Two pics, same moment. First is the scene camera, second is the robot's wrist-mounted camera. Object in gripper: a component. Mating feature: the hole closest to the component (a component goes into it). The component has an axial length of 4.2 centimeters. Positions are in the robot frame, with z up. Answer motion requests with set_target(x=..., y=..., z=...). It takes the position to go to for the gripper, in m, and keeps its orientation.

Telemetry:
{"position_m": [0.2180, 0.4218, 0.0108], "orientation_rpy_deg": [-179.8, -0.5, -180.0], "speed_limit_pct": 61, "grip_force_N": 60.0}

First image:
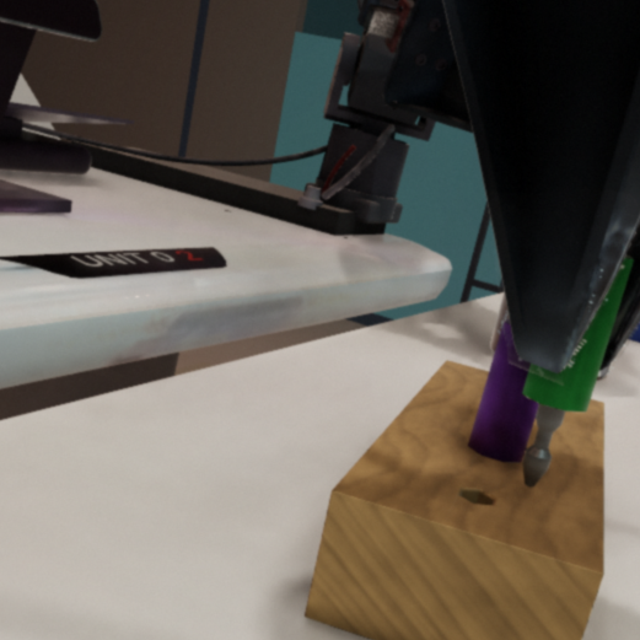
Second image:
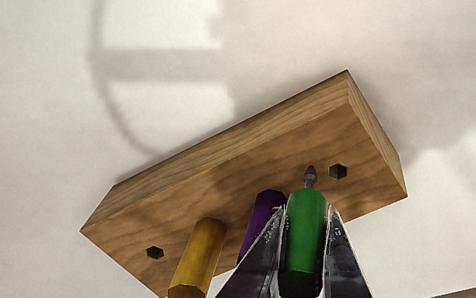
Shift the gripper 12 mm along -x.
set_target(x=0.2060, y=0.4218, z=0.0108)
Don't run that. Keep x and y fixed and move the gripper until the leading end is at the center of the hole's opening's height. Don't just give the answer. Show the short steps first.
Now at [0.2180, 0.4218, 0.0108]
Move by [0.0000, 0.0000, -0.0025]
x: 0.2180 + 0.0000 = 0.2180
y: 0.4218 + 0.0000 = 0.4218
z: 0.0108 - 0.0025 = 0.0083
Final answer: set_target(x=0.2180, y=0.4218, z=0.0083)
